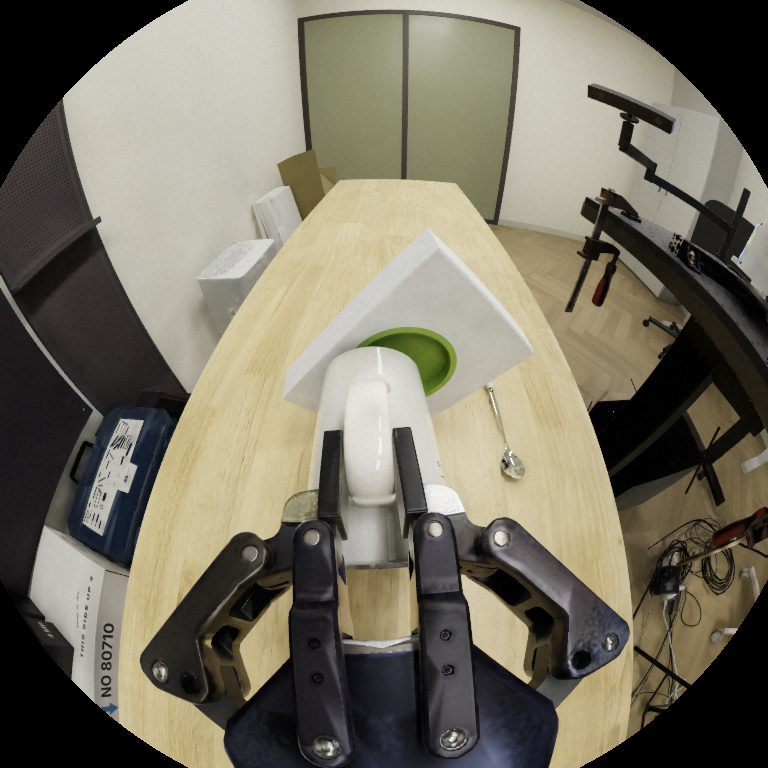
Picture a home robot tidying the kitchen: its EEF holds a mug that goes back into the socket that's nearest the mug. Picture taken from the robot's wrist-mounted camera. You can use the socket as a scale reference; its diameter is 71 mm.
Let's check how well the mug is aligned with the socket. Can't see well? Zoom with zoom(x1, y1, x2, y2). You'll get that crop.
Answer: zoom(160, 270, 570, 680)
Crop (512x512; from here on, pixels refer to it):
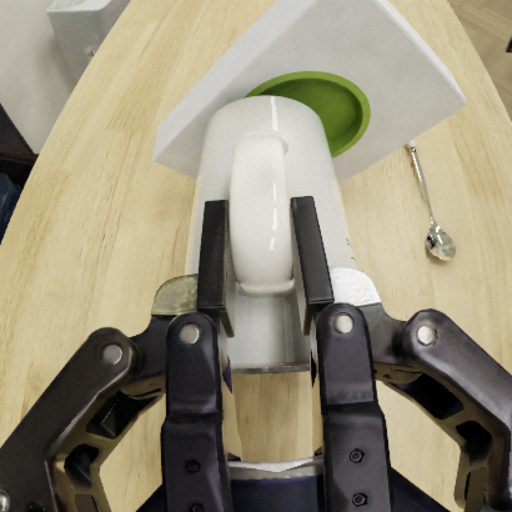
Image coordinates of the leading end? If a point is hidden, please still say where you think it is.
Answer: [264, 134]
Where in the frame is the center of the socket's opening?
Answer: [302, 125]
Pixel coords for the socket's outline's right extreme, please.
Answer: [362, 118]
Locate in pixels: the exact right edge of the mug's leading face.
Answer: [323, 129]
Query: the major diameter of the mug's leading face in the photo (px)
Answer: 117 px
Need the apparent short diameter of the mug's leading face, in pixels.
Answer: 74 px
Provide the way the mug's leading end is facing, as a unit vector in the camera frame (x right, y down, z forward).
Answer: [-0.06, -0.80, 0.60]
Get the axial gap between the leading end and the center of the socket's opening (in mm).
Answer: 2.2 mm
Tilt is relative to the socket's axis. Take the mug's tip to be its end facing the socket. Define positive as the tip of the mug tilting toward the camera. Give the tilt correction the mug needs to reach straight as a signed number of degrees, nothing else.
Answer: -2
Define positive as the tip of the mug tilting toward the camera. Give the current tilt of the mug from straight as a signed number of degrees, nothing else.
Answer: 2
